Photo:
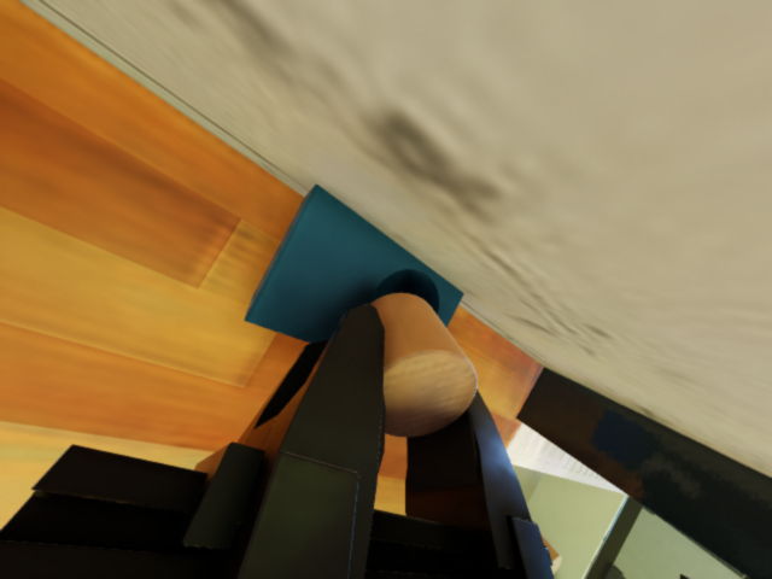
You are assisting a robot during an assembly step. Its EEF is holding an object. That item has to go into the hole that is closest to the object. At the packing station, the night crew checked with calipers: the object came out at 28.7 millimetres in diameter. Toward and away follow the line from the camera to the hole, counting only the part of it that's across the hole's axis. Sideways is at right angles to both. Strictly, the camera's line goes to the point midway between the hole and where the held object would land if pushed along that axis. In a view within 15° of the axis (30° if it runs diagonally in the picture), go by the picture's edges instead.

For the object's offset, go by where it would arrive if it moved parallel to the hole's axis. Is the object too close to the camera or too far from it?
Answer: Too close
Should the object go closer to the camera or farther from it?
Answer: Farther
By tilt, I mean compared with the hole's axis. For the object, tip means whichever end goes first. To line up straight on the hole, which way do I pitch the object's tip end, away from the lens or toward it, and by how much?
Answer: Toward the lens, 3°
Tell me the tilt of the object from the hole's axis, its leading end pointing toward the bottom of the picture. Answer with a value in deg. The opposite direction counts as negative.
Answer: -18
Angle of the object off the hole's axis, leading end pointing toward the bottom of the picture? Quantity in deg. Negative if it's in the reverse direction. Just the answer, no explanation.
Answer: -18
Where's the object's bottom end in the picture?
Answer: [396, 329]
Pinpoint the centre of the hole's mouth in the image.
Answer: [406, 308]
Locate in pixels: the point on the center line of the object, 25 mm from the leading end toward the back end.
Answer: [417, 385]
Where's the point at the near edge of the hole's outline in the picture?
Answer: [376, 288]
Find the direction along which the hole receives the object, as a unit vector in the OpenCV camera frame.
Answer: [-0.41, -0.20, 0.89]
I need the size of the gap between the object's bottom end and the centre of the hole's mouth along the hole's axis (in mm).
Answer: 5 mm
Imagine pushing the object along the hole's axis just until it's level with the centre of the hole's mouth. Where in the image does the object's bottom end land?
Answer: [389, 324]
